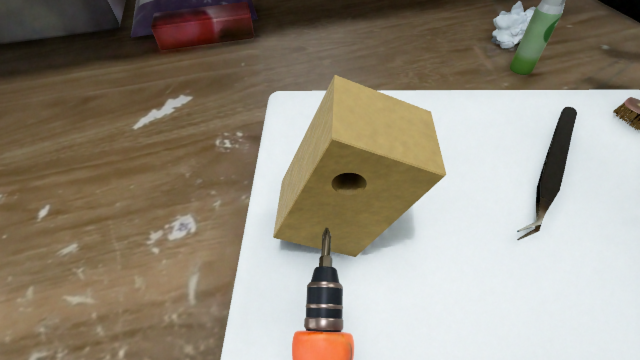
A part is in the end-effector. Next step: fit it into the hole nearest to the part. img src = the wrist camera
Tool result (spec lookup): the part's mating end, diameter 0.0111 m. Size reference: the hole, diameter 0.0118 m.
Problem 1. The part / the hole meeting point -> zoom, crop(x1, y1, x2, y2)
crop(180, 130, 410, 360)
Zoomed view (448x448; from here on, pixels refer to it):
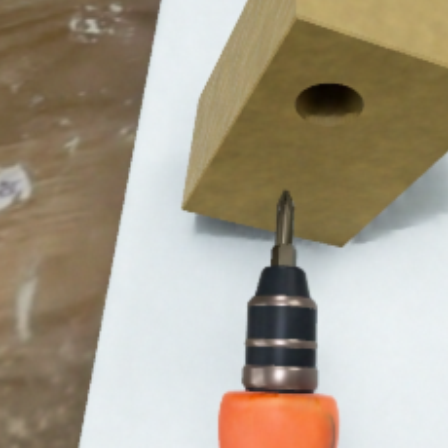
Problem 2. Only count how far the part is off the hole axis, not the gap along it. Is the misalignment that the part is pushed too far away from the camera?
Yes
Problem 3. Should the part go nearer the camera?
Yes
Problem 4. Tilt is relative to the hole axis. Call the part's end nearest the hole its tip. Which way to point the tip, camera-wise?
Away from the camera.
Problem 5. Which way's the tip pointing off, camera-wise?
Toward the camera.
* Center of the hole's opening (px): x=329, y=105
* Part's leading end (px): x=286, y=190
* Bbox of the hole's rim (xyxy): [295, 83, 363, 125]
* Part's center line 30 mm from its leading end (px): x=279, y=385
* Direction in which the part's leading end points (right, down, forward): [0.04, -0.92, 0.38]
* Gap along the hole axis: 13.2 mm
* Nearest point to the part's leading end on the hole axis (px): x=329, y=169
